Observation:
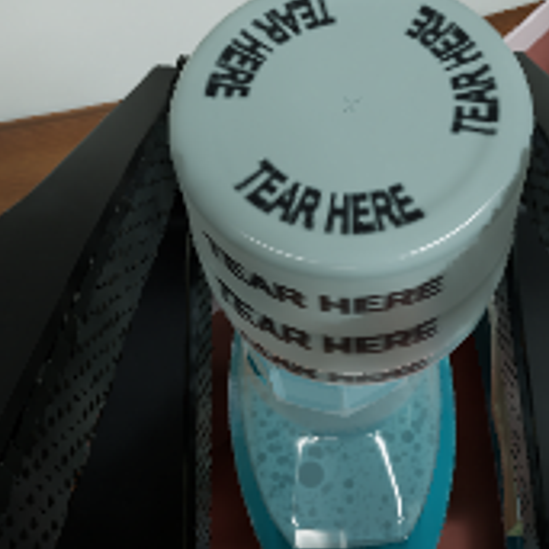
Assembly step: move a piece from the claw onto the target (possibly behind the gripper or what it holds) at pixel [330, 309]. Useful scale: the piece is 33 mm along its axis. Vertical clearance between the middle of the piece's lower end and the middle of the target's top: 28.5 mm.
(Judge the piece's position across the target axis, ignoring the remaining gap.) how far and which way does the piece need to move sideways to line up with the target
4 mm left
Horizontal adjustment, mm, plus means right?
-4 mm
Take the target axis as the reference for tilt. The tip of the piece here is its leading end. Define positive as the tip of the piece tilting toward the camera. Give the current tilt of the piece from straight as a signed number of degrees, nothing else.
-6
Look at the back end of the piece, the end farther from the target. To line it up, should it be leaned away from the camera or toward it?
Away
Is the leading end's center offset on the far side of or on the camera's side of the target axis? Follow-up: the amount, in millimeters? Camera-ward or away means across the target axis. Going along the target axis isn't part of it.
Camera's side, 8 mm
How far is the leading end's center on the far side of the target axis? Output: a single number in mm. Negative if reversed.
-8
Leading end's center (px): (355, 256)
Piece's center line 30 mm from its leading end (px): (350, 117)
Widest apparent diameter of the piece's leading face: 282 px
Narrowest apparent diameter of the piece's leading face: 248 px
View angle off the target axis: 26 degrees
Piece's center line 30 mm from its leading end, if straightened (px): (343, 89)
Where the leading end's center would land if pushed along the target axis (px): (361, 353)
